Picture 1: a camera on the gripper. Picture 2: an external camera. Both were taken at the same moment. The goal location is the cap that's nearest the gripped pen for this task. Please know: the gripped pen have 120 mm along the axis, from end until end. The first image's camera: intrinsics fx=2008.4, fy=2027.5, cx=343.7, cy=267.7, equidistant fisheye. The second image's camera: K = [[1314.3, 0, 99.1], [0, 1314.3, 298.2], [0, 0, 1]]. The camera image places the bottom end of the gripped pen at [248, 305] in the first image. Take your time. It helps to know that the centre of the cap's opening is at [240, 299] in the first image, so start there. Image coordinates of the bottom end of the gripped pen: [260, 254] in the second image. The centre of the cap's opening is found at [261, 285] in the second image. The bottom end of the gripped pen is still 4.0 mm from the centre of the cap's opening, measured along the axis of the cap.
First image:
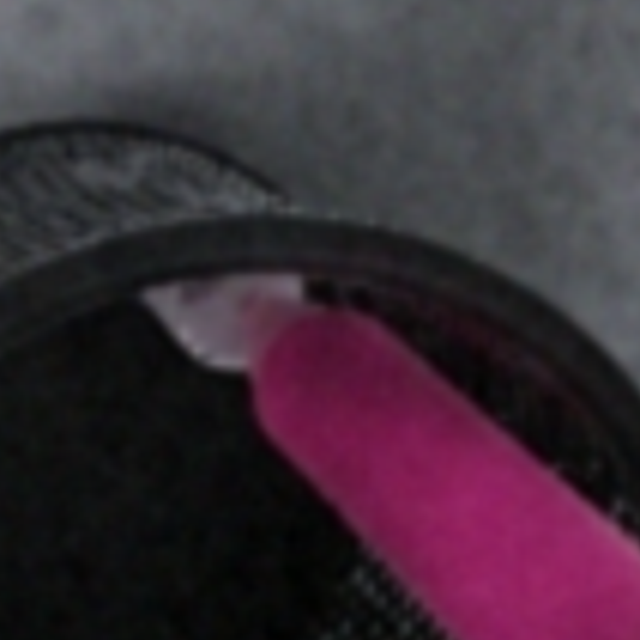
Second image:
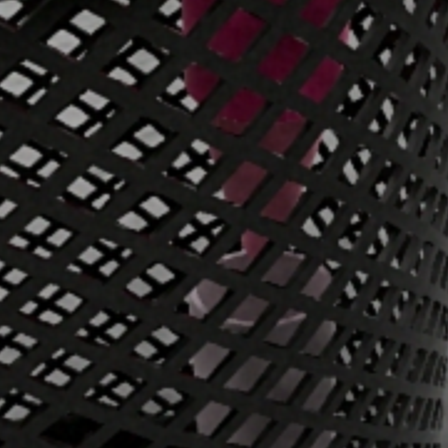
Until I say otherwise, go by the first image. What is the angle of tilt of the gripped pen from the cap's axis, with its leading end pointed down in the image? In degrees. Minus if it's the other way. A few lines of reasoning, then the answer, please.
Leading end at [248, 305]
50 mm back along its center line: [441, 494]
If it were straight, that would be at [379, 427]
The difference has a component of 75.5 px down in the image
At about 10.93 px/mm, that's 75.5 / 10.93 = 6.9 mm
Its rear end leans asin(6.9 / 50) = 8° that way, so its leading end points up in the image
Answer: -8
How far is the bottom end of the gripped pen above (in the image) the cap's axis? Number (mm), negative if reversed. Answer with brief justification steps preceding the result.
Leading end at [248, 305], cap at [240, 299]
Gap along the axis ≈ 4.0 mm
Pushed straight in, it lands at [240, 297]
Its miss has a component of 1.6 px up in the image
Scale that way ≈ 8.77 px/mm
Offset = 1.6 / 8.77 = 0.2 mm
Answer: 0.2
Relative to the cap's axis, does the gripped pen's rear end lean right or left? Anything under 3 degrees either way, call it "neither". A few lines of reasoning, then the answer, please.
Leading end at [248, 305]
50 mm back along its center line: [441, 494]
If it were straight, that would be at [379, 427]
The difference has a component of 65.6 px right
At about 10.85 px/mm, that's 65.6 / 10.85 = 6.0 mm
Its rear end leans asin(6.0 / 50) = 7° that way, so its leading end points left
Answer: Right
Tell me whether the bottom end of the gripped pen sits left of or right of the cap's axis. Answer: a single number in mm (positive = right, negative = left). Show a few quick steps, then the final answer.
Leading end at [248, 305], cap at [240, 299]
Gap along the axis ≈ 4.0 mm
Pushed straight in, it lands at [240, 297]
Its miss has a component of 0.0 px right
Scale that way ≈ 8.69 px/mm
Offset = 0.0 / 8.69 = 0.0 mm
Answer: 0.0
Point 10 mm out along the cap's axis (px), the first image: [261, 318]
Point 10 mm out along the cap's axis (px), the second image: [258, 206]
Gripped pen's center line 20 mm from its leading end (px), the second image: [263, 101]
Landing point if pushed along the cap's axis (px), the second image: [261, 285]
